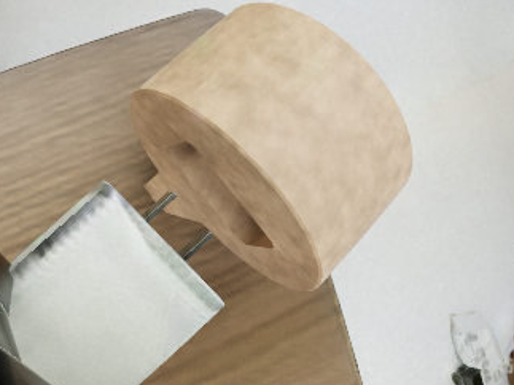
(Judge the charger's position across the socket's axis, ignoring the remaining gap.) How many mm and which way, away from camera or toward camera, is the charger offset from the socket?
25.4 mm toward the camera.
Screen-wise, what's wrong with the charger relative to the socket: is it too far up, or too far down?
It's too far up on the screen.
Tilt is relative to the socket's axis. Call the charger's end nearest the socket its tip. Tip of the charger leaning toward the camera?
Yes
